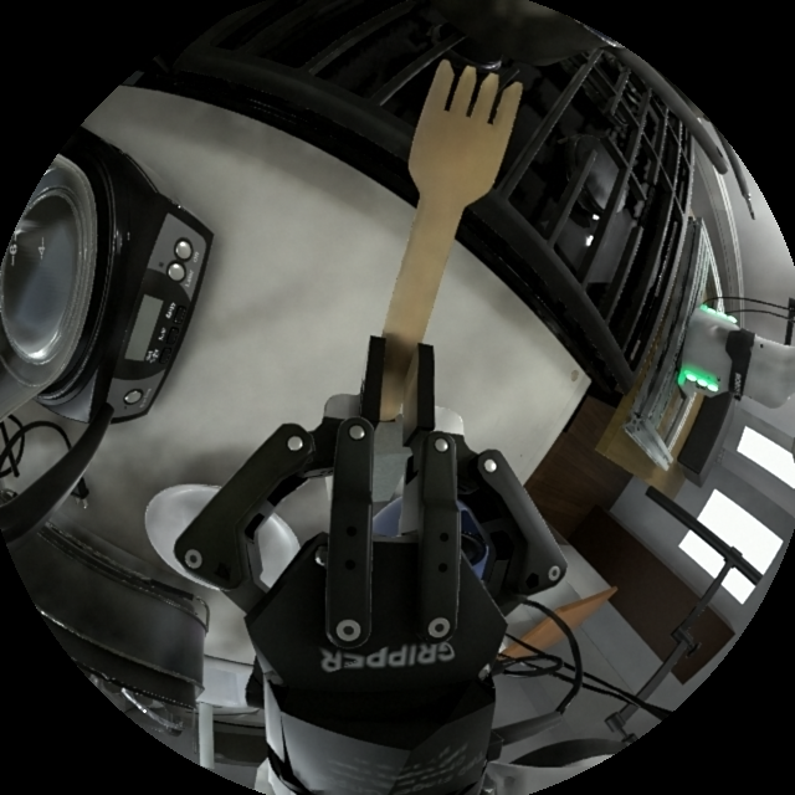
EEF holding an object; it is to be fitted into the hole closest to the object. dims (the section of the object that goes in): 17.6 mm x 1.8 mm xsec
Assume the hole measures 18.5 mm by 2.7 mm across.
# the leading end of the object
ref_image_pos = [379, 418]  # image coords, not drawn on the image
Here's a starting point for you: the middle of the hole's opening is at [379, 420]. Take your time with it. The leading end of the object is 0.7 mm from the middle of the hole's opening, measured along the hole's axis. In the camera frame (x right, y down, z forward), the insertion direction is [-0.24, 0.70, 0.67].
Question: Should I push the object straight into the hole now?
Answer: Not yet. Turn the object 20 deg anticlockwise, as seen from its rear end. Then slide it straight in.

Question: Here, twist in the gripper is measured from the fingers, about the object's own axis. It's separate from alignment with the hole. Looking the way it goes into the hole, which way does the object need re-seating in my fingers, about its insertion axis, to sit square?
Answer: Counterclockwise

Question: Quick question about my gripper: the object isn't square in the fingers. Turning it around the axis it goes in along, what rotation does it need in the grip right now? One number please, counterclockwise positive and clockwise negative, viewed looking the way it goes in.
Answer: 9°

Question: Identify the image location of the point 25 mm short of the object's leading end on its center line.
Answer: [388, 385]

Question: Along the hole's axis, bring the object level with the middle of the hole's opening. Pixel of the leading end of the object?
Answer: [378, 419]

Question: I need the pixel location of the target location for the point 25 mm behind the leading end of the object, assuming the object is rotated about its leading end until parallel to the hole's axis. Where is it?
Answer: [389, 384]
